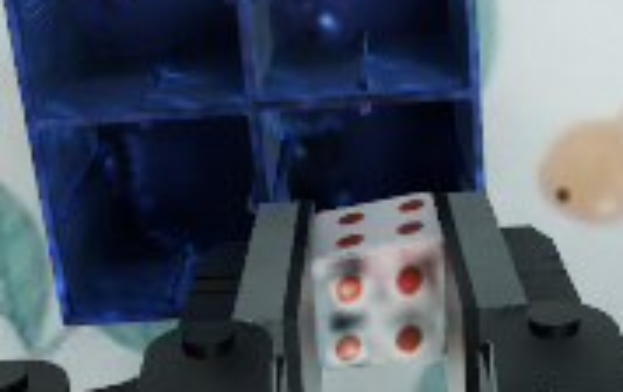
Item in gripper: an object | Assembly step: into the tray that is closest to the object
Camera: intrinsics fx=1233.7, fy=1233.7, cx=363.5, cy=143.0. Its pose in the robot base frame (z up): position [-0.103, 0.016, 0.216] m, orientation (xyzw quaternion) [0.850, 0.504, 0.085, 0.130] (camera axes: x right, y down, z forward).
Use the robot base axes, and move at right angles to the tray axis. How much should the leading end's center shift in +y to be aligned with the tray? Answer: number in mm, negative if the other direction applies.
0.7
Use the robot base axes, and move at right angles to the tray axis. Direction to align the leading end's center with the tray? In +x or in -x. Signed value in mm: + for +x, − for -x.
-2.1
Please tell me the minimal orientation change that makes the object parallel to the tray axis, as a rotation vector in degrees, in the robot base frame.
[0, -1, 0]
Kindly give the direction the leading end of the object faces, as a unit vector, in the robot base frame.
[-0.01, 0.00, -1.00]
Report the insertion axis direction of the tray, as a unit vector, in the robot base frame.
[0.00, 0.00, -1.00]
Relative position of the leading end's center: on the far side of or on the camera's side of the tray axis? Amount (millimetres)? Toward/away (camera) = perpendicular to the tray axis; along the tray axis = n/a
2.2 mm to the far side
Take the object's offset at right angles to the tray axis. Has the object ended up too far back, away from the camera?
Yes
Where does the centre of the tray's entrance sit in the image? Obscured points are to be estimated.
(372, 205)
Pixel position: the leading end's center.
(376, 252)
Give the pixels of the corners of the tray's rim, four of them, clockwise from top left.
(258, 113), (471, 97), (480, 292), (278, 306)
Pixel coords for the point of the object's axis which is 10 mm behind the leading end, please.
(379, 285)
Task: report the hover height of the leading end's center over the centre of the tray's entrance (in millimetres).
11.9
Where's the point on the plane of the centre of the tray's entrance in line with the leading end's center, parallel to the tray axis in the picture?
(374, 219)
